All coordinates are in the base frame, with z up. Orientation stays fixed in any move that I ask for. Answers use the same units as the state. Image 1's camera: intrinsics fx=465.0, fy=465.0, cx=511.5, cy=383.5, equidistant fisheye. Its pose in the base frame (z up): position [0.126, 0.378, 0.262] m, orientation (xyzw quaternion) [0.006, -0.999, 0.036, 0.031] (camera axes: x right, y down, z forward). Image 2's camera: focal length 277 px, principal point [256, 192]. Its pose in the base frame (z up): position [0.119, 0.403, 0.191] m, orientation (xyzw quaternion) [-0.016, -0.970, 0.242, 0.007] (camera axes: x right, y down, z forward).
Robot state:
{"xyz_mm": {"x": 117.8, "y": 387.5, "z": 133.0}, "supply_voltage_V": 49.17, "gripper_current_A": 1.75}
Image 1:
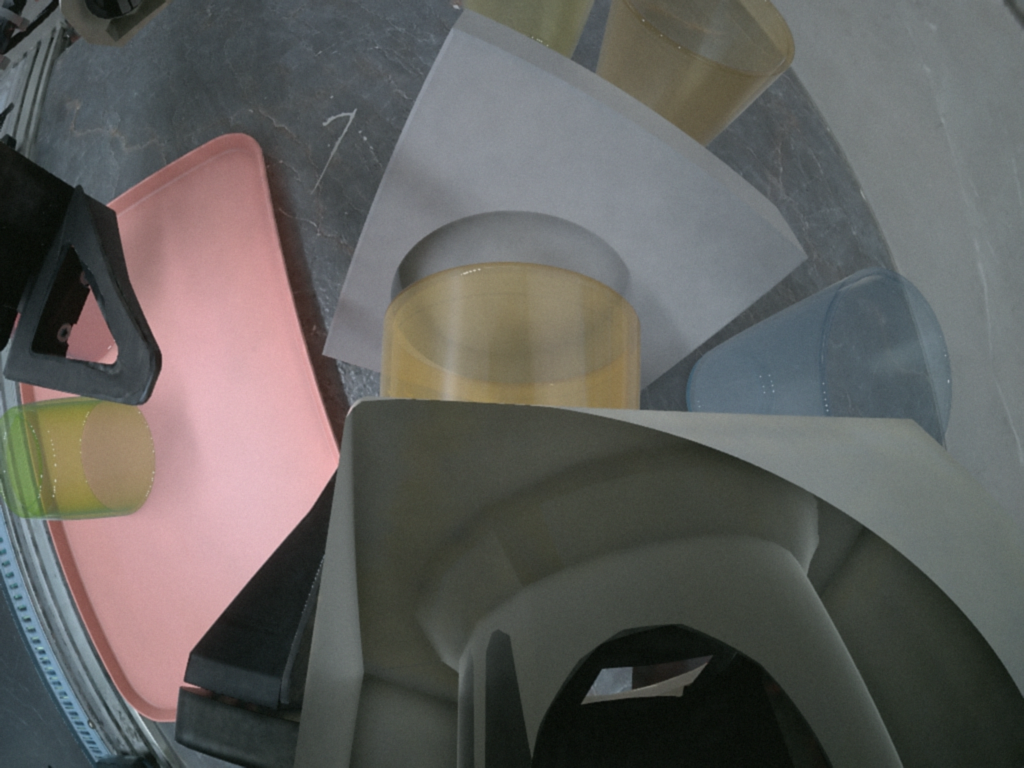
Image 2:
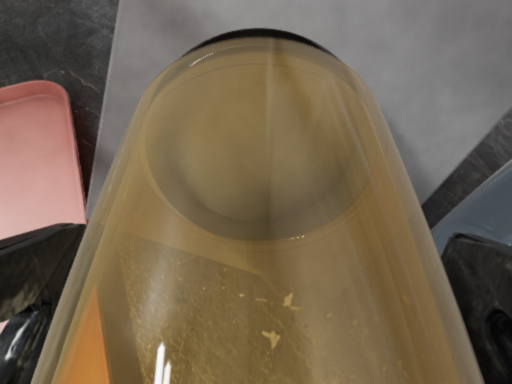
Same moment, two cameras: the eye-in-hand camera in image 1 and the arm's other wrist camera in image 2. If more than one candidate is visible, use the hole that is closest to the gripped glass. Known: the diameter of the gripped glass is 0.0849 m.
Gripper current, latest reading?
1.75 A
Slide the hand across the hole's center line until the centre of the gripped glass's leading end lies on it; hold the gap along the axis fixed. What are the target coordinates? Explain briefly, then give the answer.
Now at {"x": 117.8, "y": 387.5, "z": 133.0}
Move by {"x": -0.2, "y": 0.2, "z": -0.3}
x: 117.8 - 0.2 = 117.6
y: 387.5 + 0.2 = 387.7
z: 133.0 - 0.3 = 132.7
=> {"x": 117.6, "y": 387.7, "z": 132.7}
